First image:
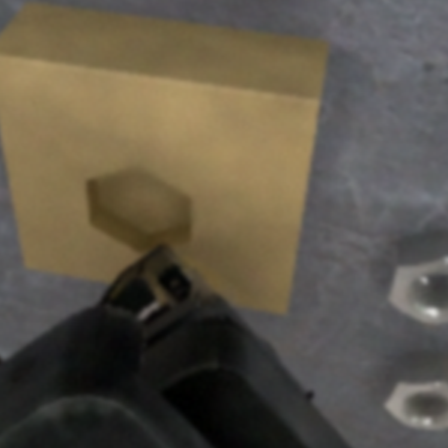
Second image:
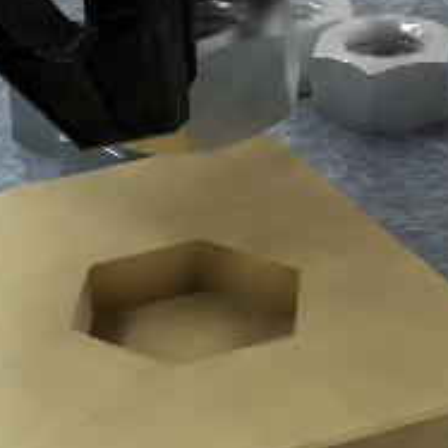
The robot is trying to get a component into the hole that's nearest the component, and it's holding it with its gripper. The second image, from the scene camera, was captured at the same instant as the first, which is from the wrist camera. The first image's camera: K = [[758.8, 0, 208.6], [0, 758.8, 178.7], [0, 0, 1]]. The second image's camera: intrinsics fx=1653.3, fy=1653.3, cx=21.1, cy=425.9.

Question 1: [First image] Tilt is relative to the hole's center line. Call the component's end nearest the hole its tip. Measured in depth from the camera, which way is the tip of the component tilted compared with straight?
Away from the camera
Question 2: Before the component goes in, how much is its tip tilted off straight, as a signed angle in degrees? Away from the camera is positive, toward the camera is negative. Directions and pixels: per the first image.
+8°
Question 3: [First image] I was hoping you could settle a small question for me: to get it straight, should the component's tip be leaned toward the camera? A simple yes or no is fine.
Yes
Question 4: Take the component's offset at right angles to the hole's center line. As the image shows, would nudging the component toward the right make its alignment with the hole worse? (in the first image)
Yes
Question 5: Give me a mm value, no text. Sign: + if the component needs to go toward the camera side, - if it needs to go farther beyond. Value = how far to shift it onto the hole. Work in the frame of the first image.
5.5
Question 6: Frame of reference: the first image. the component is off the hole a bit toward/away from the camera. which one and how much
away, 5.5 mm
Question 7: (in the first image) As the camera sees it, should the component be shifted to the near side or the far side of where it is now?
the near side
